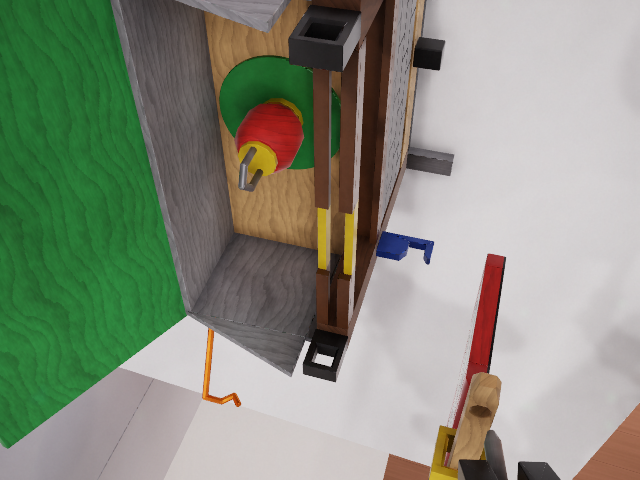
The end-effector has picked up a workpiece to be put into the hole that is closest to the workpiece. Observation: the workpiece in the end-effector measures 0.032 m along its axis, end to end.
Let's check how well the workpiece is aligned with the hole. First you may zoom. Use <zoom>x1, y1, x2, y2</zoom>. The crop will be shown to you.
<zoom>420, 370, 530, 480</zoom>
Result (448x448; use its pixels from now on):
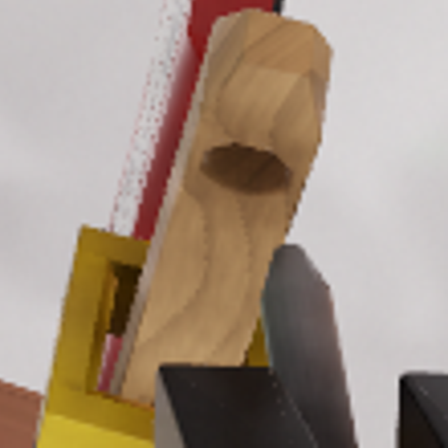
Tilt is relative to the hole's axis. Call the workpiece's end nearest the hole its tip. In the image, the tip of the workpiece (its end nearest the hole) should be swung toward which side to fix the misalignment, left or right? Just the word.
right
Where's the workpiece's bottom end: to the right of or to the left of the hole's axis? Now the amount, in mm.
Right, 3.7 mm
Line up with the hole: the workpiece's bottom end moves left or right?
Left
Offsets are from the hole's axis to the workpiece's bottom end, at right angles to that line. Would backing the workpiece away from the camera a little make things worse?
Yes
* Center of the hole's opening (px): (246, 170)
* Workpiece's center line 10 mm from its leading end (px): (307, 371)
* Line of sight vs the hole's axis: 58 degrees
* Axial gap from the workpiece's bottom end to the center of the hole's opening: 3.3 mm
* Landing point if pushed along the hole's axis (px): (292, 209)
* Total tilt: 15 degrees
